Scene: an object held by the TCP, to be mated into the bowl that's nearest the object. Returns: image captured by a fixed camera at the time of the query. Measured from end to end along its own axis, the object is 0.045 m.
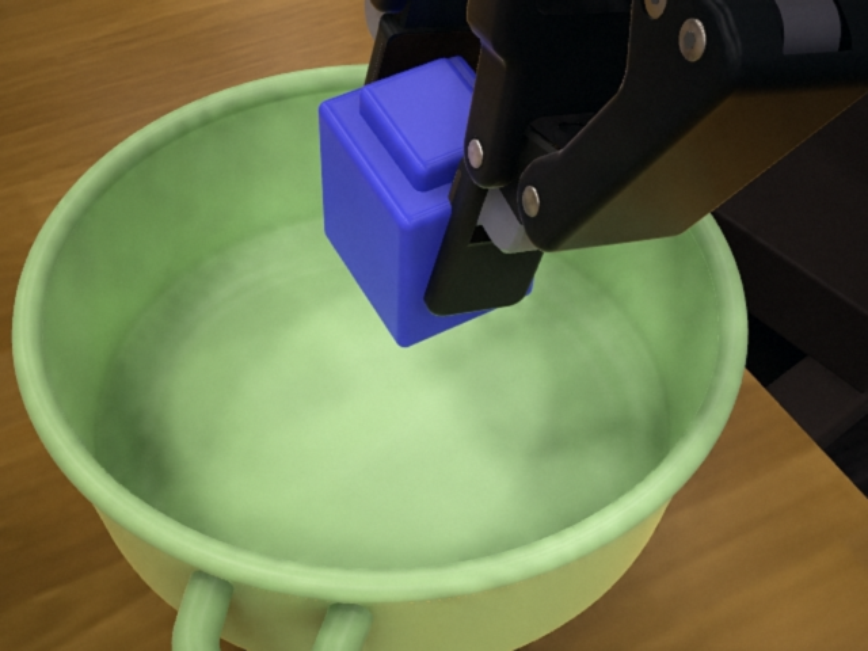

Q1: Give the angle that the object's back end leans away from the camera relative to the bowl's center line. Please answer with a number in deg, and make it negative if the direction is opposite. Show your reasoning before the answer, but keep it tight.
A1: Bottom at (426, 264)
30 mm back along its center line: (431, 167)
If it were straight, that would be at (429, 154)
The difference has a component of 11.6 px towards the camera
At about 3.33 px/mm, that's 11.6 / 3.33 = 3.5 mm
Its back end leans asin(3.5 / 30) = 7° that way, so its bottom points away from the camera
Answer: -7
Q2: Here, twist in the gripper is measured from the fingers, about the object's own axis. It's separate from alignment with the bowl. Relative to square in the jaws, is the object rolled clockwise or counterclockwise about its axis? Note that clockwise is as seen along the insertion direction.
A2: counterclockwise
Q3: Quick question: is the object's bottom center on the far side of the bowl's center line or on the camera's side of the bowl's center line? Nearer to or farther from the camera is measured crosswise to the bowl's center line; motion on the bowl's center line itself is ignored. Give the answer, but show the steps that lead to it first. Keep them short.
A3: Bottom at (426, 264), bowl at (382, 275)
Gap along the axis ≈ 4.4 mm
Pushed straight in, it lands at (426, 278)
Its miss has a component of 3.2 px towards the camera
Scale that way ≈ 3.29 px/mm
Offset = 3.2 / 3.29 = 1.0 mm
Answer: camera's side
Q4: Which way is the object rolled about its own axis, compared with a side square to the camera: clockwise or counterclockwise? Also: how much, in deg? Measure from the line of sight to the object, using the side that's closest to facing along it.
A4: 31° counterclockwise
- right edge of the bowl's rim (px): (721, 279)
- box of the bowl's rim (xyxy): [34, 71, 723, 566]
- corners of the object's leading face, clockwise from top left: (321, 233), (450, 182), (534, 295), (400, 354)
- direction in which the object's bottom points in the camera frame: [-0.04, 0.59, 0.81]
